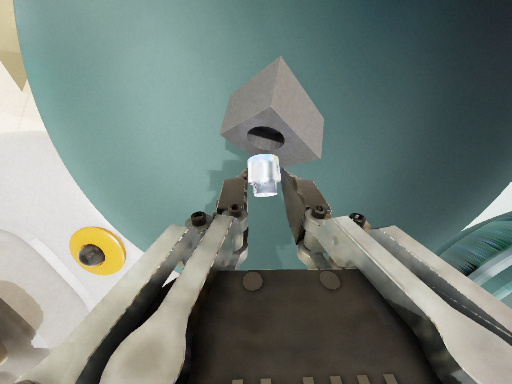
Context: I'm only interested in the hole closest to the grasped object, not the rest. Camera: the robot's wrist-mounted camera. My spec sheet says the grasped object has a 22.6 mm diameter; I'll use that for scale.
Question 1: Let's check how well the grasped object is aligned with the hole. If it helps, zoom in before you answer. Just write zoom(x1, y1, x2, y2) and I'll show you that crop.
zoom(210, 130, 320, 240)
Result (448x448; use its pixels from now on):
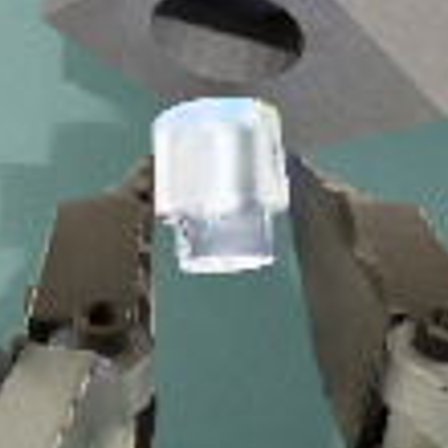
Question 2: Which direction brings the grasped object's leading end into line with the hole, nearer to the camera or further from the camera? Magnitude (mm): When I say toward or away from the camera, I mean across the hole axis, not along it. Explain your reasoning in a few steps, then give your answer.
Leading end at (214, 117), hole at (225, 38)
Gap along the axis ≈ 14.2 mm
Pushed straight in, it lands at (227, 49)
Its miss has a component of 10.1 px further from the camera
Scale that way ≈ 3.27 px/mm
Offset = 10.1 / 3.27 = 3.1 mm
=> 3.1 mm nearer
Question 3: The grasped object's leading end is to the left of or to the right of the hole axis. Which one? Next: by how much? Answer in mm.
0.7 mm right
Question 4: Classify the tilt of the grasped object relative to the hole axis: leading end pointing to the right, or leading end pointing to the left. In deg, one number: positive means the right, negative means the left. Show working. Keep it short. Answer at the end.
Leading end at (214, 117)
20 mm back along its center line: (223, 228)
If it were straight, that would be at (194, 222)
The difference has a component of 30.1 px to the right
At about 5.93 px/mm, that's 30.1 / 5.93 = 5.1 mm
Its rear end leans asin(5.1 / 20) = 15° that way, so its leading end points to the left
=> -15
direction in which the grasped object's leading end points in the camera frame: [-0.07, -0.98, 0.19]
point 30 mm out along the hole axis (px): (196, 192)
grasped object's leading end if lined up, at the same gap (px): (212, 108)
